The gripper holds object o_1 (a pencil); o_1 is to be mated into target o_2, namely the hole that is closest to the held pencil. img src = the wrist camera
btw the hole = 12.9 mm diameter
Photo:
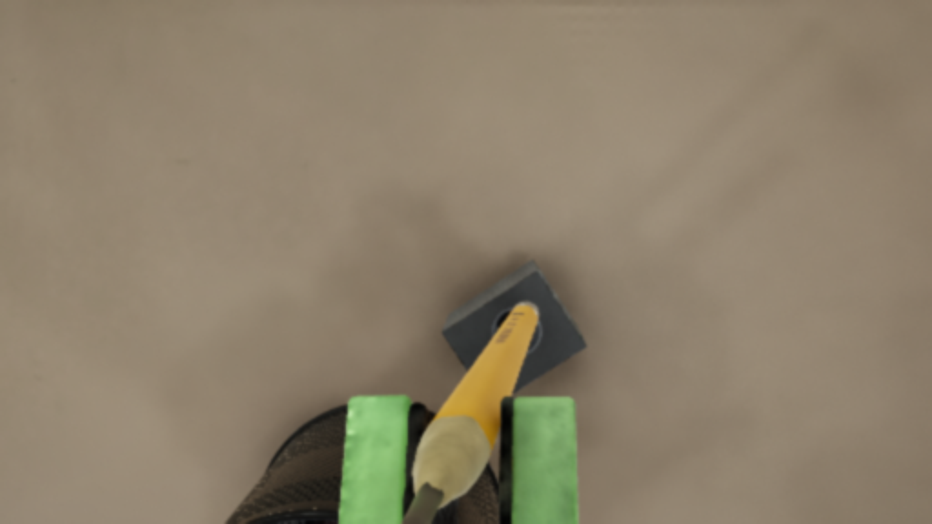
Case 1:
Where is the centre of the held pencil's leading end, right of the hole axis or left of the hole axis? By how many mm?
right, 2.6 mm
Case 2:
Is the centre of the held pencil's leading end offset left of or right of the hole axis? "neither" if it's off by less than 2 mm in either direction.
right
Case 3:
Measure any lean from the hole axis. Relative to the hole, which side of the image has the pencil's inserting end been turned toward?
Right
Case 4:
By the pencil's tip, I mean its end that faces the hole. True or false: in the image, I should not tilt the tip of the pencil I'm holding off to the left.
False
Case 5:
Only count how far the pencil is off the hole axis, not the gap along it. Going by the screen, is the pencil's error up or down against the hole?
The error is up on the screen.
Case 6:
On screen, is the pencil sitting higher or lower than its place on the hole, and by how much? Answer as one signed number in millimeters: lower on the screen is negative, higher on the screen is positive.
+6.0 mm
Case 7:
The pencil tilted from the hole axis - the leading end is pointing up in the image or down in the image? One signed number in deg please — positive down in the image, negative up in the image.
+4
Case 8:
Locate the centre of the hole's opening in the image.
(516, 331)
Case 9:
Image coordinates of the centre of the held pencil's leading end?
(526, 313)
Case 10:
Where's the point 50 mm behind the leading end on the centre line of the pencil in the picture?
(515, 333)
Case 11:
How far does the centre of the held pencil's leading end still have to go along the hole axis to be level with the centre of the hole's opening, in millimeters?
Unclear from nearly end-on: probably 0 to 24 mm. A side view would settle it.
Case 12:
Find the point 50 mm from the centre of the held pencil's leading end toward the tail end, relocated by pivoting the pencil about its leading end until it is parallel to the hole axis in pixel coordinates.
(531, 347)
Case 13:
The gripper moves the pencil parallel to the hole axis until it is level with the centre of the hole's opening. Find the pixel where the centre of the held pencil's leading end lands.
(526, 310)
